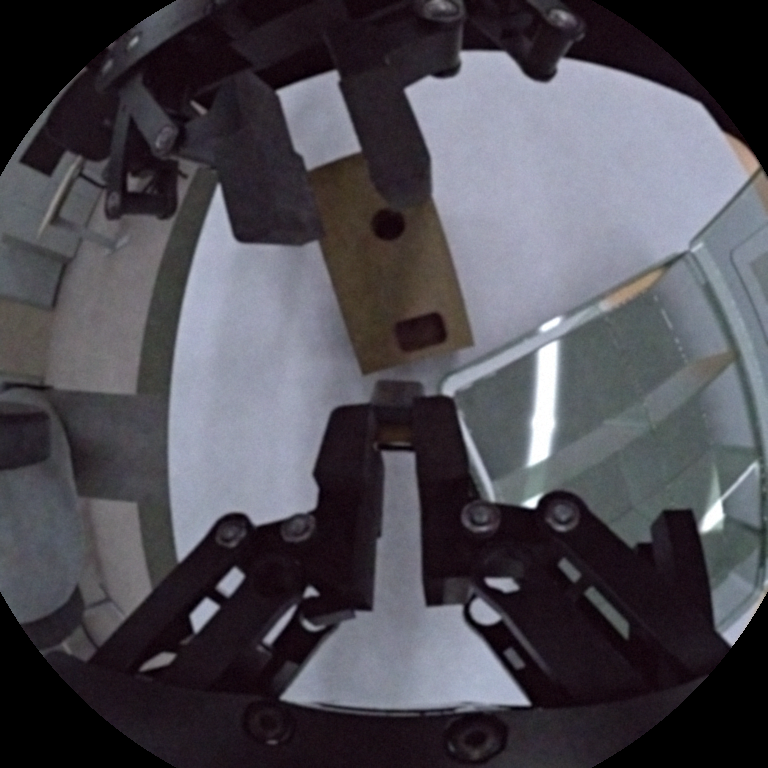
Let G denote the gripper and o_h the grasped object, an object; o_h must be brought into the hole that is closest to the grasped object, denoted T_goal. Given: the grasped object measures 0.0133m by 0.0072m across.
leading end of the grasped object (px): (399, 393)
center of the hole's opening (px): (421, 332)
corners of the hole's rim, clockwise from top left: (392, 323), (440, 310), (449, 341), (401, 354)
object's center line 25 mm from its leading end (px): (395, 445)
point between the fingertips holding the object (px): (397, 435)
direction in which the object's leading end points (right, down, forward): [0.07, -0.35, 0.94]
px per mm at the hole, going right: 2.8
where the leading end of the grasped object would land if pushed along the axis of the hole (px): (401, 360)

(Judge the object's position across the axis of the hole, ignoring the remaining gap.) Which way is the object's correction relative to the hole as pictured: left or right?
Right

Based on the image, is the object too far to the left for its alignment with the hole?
Yes

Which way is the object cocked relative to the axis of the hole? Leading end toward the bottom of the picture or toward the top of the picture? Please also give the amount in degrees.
up, 1°

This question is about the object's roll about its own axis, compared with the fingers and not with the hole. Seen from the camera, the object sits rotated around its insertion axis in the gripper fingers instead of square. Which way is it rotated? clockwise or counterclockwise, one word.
clockwise

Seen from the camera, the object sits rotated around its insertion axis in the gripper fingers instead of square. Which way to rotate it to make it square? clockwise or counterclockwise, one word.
counterclockwise

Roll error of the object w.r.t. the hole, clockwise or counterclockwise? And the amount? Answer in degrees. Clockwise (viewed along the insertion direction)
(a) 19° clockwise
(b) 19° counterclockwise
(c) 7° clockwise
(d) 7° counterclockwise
a

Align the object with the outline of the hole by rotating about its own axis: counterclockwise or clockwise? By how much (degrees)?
counterclockwise, 19°

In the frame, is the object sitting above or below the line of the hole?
Below

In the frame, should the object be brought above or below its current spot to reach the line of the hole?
Above
